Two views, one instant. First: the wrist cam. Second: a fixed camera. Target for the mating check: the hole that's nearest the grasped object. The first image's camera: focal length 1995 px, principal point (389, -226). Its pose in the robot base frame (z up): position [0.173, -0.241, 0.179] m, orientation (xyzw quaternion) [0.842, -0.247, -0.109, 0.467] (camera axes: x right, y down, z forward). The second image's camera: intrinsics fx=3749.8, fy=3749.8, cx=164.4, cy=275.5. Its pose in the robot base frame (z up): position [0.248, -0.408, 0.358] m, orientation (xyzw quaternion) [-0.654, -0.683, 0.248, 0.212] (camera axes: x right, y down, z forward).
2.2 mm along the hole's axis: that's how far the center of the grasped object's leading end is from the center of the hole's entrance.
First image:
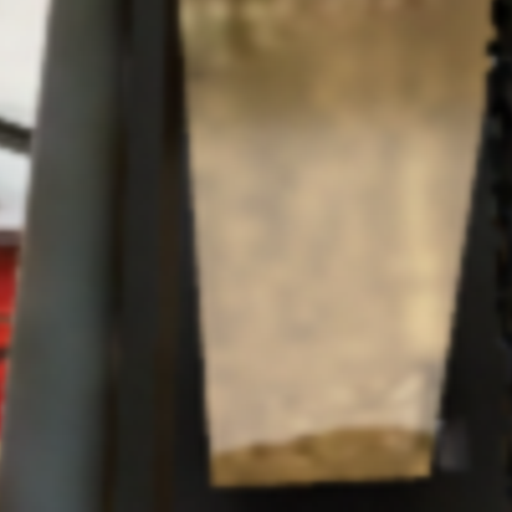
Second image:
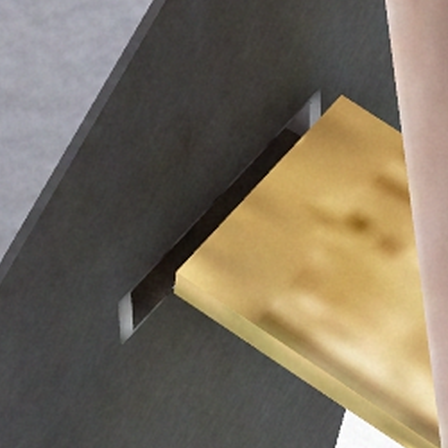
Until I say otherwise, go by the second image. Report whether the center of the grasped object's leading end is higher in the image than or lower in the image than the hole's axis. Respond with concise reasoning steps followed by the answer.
Leading end at (258, 192), hole at (222, 214)
Gap along the axis ≈ 2.2 mm
Pushed straight in, it lands at (236, 180)
Its miss has a component of 36.9 px toward the top of the picture
Scale that way ≈ 12.56 px/mm
Offset = 36.9 / 12.56 = 2.9 mm
Answer: higher

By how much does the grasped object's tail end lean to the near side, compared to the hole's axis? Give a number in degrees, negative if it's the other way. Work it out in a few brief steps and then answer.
If it were straight, the grasped object would be seen about 68° from end-on
It's seen about 74° from end-on
Its tail end leans 74 - 68 = 6° to the far side, so its leading end points to the near side
Answer: -6

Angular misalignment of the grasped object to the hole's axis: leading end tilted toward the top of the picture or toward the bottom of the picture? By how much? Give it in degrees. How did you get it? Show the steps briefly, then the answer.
Leading end at (258, 192)
10 mm back along its center line: (360, 259)
If it were straight, that would be at (362, 249)
The difference has a component of 9.4 px toward the bottom of the picture
At about 12.76 px/mm, that's 9.4 / 12.76 = 0.7 mm
Its tail end leans asin(0.7 / 10) = 4° that way, so its leading end points toward the top of the picture
Answer: 4° up

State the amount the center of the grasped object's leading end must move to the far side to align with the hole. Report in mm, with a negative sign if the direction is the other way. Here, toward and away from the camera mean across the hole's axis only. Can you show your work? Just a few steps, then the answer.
The second image: leading end at (258, 192), hole at (222, 214)
The first image: leading end at (320, 467), hole at (337, 447)
Let g be the gap along the axis, d the offset away from the second image's camera, and s the offset downward in the second image
s ≈ -2.9 mm
In the second image it looks 1.7 mm out along the axis: 0.92 g + 0.39 d = 1.7
In the first image it looks -2.0 mm out along the axis: 0.25 g + 0.75 d + 0.62 s = -2.0
Solving: g = 2.3 mm, d = -1.0 mm
Answer: 1.0

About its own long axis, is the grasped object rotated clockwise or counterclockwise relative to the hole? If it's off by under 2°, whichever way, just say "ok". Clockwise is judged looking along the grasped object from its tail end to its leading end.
ok
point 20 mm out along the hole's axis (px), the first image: (342, 393)
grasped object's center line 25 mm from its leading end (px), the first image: (324, 364)
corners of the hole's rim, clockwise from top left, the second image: (309, 101), (309, 140), (133, 330), (130, 292)
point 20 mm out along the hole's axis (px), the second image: (429, 330)
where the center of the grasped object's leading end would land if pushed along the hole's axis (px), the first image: (319, 472)
